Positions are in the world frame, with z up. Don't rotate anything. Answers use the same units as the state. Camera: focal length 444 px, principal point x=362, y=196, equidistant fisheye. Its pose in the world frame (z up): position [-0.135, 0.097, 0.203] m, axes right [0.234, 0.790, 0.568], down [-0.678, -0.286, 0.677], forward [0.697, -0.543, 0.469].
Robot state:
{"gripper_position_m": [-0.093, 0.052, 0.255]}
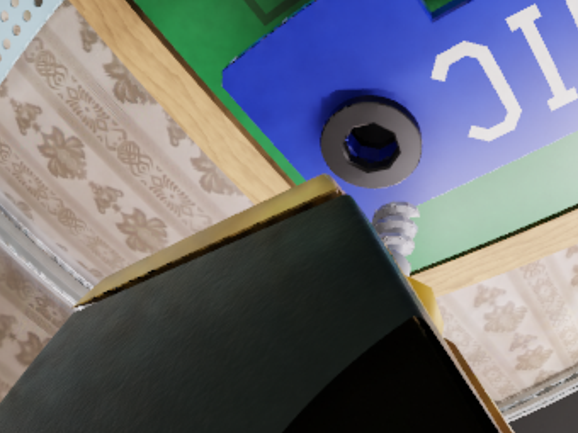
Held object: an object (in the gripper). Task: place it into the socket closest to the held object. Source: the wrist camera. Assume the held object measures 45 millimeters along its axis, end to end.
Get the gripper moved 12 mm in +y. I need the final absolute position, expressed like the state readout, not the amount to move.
[-0.093, 0.064, 0.255]
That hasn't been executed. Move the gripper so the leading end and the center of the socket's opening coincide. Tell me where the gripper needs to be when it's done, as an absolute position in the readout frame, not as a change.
[-0.083, 0.050, 0.243]
